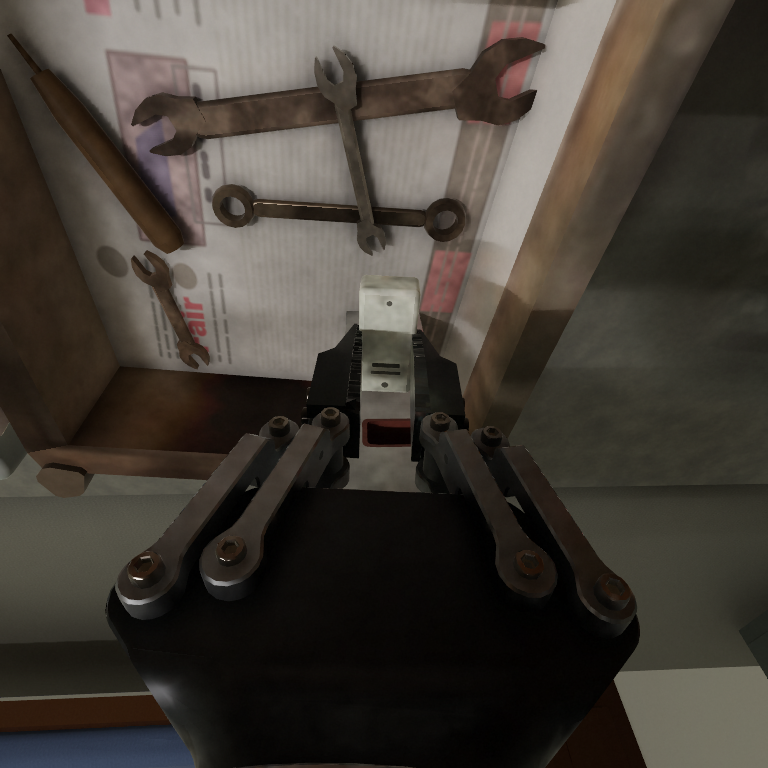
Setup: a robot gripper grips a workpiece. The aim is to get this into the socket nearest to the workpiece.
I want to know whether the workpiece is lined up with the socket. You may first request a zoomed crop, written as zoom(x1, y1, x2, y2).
zoom(280, 260, 510, 490)
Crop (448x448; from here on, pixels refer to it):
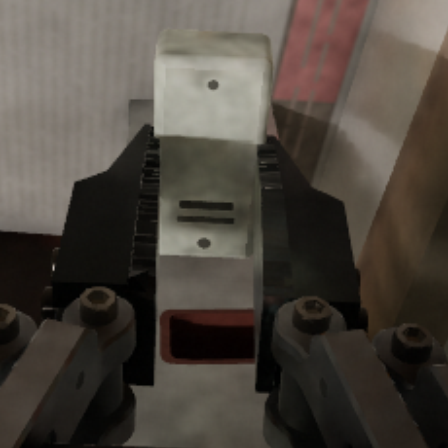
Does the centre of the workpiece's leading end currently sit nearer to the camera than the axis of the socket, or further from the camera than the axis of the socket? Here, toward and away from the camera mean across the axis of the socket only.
further
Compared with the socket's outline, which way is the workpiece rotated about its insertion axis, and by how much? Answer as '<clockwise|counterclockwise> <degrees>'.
clockwise 4
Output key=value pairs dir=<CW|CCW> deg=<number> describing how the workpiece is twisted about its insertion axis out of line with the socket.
dir=CW deg=4
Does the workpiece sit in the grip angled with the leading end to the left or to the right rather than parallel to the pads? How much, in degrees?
0 degrees
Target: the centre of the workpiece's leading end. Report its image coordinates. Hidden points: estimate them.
(203, 241)
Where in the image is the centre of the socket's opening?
(219, 335)
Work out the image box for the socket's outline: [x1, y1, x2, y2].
[169, 312, 272, 359]
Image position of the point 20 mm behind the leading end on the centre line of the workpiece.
(207, 166)
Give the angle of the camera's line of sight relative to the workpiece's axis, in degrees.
50
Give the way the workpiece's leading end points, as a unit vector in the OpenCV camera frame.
[-0.04, 0.77, 0.64]
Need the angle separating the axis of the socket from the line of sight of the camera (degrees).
43
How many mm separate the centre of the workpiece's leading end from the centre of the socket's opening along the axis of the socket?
23.6 mm
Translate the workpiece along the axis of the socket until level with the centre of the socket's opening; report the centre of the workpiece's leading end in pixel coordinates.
(199, 316)
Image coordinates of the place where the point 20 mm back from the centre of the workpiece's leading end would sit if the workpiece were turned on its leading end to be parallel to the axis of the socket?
(207, 167)
